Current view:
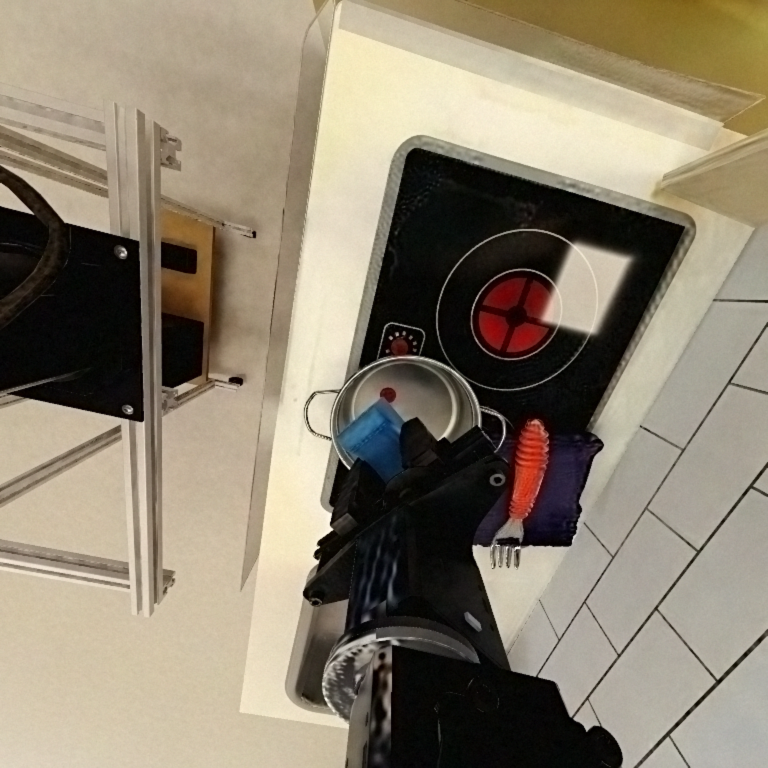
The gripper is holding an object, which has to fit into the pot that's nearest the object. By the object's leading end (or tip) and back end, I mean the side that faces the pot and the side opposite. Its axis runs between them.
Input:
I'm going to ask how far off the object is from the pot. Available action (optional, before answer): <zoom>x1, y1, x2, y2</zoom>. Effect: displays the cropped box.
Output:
<zoom>280, 270, 560, 550</zoom>
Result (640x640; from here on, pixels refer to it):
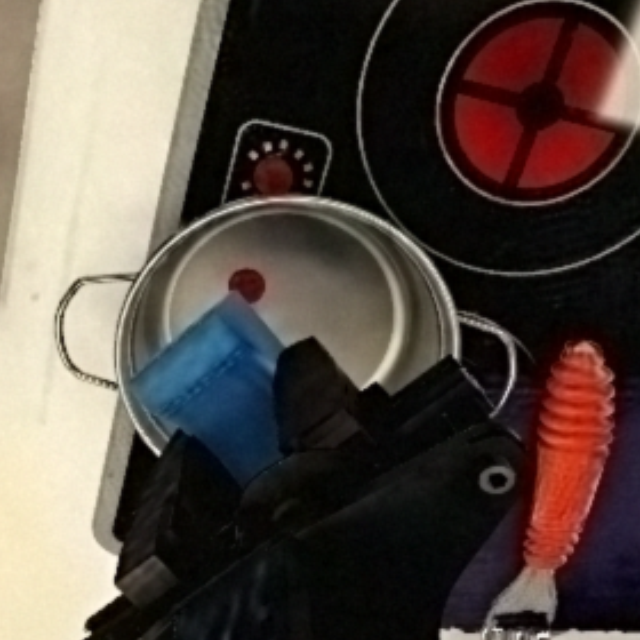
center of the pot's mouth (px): [287, 364]
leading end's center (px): [269, 406]
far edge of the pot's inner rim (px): [299, 501]
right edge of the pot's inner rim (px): [454, 349]
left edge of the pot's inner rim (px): [123, 378]
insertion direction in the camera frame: [0.01, -0.31, 0.95]
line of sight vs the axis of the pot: 27 degrees
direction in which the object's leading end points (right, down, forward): [0.16, -0.14, 0.98]
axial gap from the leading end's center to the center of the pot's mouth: 1.24 cm
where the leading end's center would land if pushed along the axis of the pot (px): [267, 384]
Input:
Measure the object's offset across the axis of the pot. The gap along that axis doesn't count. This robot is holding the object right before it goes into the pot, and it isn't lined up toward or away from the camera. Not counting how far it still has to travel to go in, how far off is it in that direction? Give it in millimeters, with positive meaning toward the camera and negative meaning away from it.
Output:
-5.9 mm
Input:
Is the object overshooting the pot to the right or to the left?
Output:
left
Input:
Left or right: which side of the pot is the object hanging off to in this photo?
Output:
left
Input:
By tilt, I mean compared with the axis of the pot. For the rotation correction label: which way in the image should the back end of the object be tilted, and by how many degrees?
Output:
Right, 8°
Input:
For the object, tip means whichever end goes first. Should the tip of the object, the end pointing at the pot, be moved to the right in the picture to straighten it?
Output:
No
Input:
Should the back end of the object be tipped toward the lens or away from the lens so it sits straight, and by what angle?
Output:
Away from the lens, 11°
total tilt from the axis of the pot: 13 degrees
